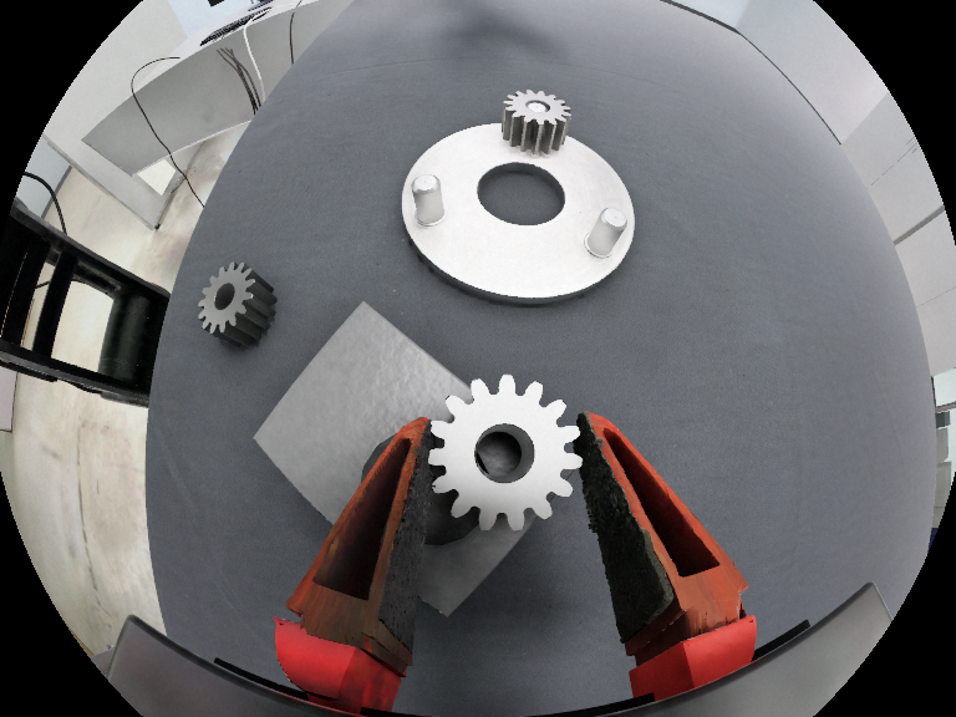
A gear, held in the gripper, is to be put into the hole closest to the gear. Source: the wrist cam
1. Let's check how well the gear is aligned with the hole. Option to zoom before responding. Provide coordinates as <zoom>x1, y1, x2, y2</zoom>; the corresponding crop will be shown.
<zoom>250, 247, 720, 717</zoom>
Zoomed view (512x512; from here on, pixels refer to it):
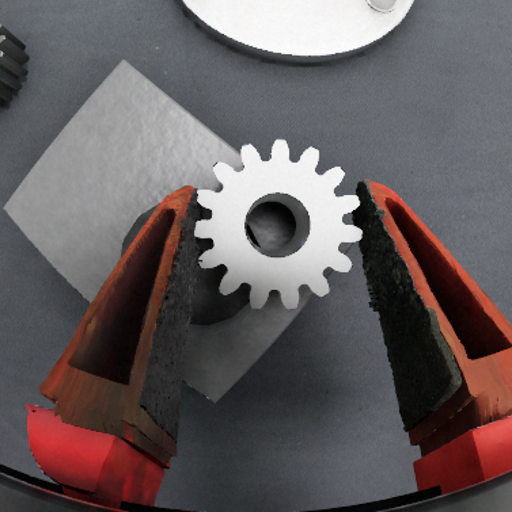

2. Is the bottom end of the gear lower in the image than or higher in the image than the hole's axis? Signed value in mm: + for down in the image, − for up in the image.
-14

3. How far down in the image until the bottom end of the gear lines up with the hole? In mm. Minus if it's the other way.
14

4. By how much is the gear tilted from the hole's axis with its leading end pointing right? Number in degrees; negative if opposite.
0

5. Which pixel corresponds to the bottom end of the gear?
(271,225)

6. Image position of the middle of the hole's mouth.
(189,269)

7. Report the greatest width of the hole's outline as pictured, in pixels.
147 px

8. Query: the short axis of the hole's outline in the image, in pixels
138 px

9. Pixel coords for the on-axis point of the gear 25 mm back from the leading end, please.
(277,225)

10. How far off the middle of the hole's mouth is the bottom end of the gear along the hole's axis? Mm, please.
Hard to tell from nearly end-on: about 0 to 7 mm. A side view would settle it.

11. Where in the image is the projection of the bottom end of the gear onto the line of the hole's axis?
(188,270)

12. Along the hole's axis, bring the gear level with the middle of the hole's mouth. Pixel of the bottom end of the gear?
(270,225)
